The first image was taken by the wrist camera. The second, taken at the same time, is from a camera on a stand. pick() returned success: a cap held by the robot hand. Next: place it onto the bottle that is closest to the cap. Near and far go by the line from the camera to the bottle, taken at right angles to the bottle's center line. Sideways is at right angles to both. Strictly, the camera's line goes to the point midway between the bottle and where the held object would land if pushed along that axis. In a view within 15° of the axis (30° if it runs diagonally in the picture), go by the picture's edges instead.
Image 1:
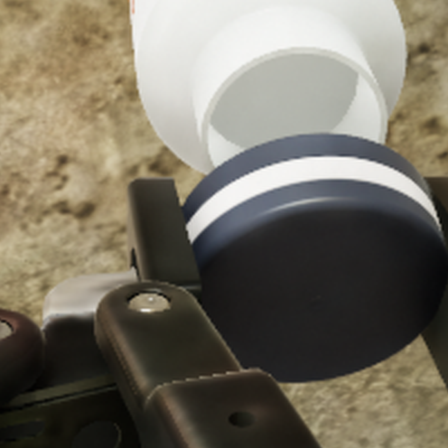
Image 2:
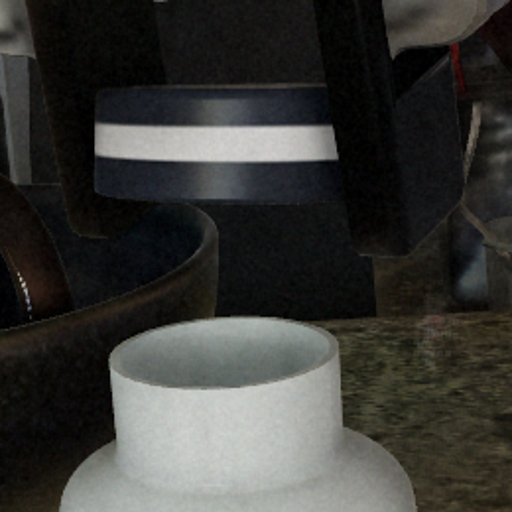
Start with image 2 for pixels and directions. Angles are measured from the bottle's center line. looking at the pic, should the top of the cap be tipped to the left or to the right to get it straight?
left

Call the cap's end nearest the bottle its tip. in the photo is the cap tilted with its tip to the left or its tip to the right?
left

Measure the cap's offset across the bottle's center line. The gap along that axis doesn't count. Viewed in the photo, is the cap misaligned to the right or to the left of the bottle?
Right

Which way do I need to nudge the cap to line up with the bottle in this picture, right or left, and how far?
Left, 3.8 mm

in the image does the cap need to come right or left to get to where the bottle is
left

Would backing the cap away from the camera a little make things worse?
Yes

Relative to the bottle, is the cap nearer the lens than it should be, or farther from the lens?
Farther

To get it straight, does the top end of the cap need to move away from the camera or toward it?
Toward

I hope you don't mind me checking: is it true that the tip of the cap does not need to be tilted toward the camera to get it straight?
Yes

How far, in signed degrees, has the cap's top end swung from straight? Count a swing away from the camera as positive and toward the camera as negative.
+8°
